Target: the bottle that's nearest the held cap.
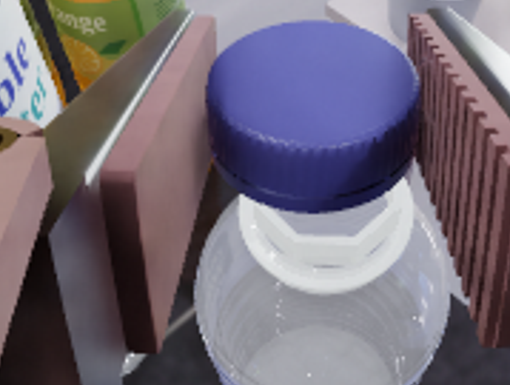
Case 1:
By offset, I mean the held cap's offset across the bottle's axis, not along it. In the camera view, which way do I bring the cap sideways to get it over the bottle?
To the right
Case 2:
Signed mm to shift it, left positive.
-2.5 mm
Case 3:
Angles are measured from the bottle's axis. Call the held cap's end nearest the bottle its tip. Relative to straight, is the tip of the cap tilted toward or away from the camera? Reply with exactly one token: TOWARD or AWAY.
TOWARD
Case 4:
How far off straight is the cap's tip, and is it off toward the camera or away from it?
14°, toward the camera
